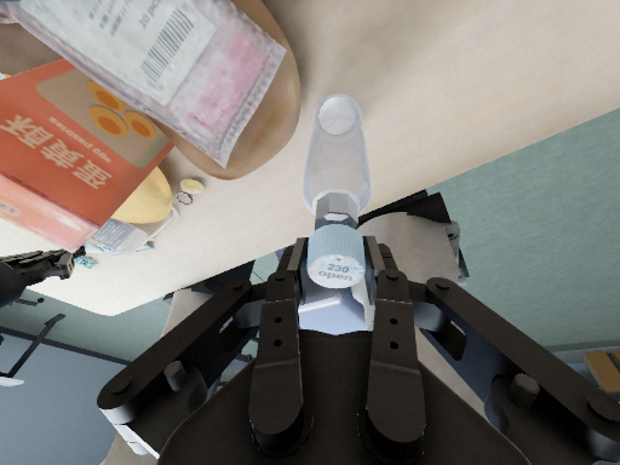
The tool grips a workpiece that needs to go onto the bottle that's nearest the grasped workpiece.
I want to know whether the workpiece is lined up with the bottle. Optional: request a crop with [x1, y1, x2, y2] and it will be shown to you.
[300, 170, 430, 300]
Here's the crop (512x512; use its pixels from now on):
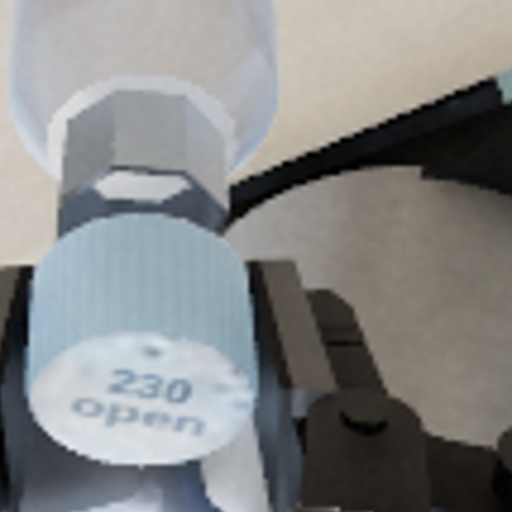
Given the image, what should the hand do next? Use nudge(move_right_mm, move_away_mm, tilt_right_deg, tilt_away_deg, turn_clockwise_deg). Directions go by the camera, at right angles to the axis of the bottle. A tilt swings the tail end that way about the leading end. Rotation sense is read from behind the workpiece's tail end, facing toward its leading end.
nudge(-0.1, -4.9, -1, 4, 0)
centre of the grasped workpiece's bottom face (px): (139, 290)
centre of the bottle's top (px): (139, 228)
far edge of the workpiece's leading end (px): (138, 358)
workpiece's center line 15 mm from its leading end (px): (140, 364)
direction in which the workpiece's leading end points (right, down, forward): [0.07, -0.70, 0.71]
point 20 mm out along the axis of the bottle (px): (138, 327)
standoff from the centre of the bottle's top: 9 mm
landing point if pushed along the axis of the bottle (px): (140, 248)
